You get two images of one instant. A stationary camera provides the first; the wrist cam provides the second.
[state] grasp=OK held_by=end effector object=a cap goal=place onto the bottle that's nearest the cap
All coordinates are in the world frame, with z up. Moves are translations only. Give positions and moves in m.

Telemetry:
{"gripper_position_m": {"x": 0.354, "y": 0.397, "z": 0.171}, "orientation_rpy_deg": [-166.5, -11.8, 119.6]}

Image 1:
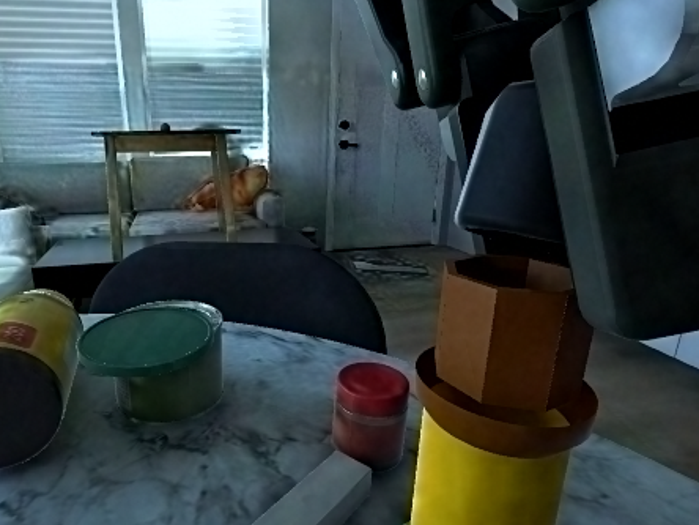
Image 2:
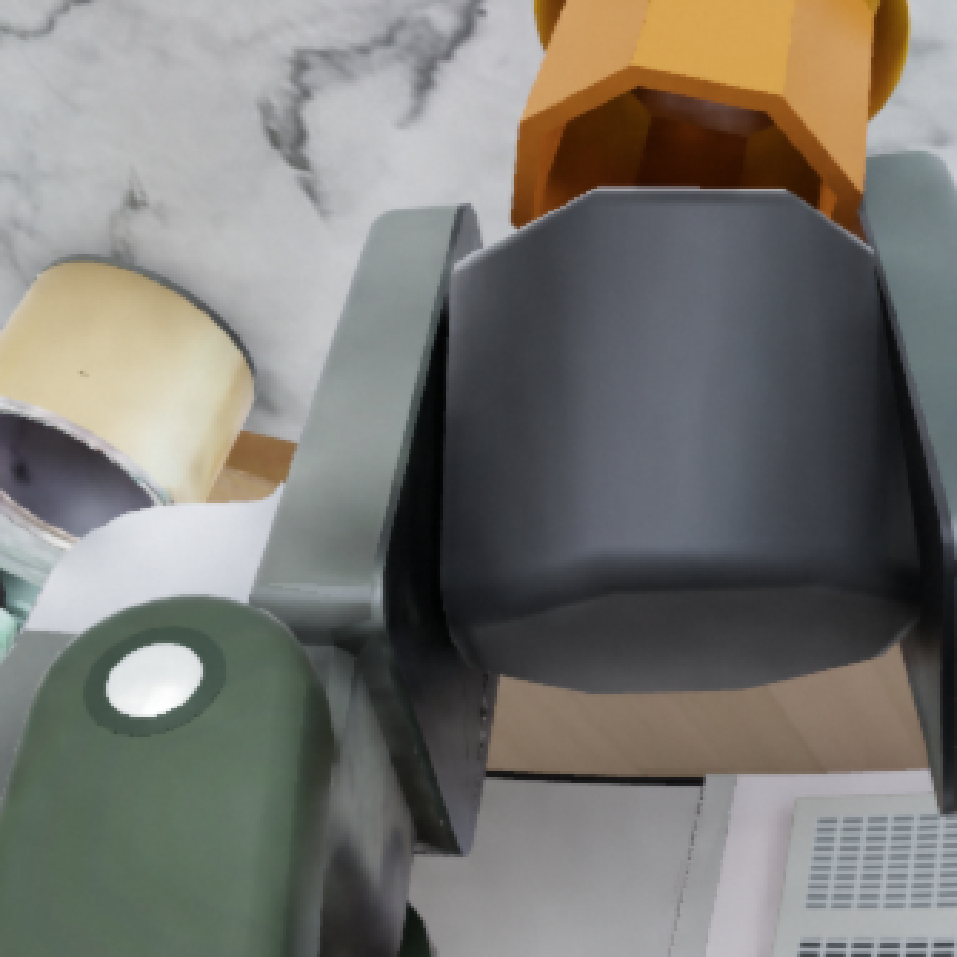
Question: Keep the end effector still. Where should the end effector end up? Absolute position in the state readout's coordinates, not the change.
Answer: {"x": 0.354, "y": 0.397, "z": 0.171}
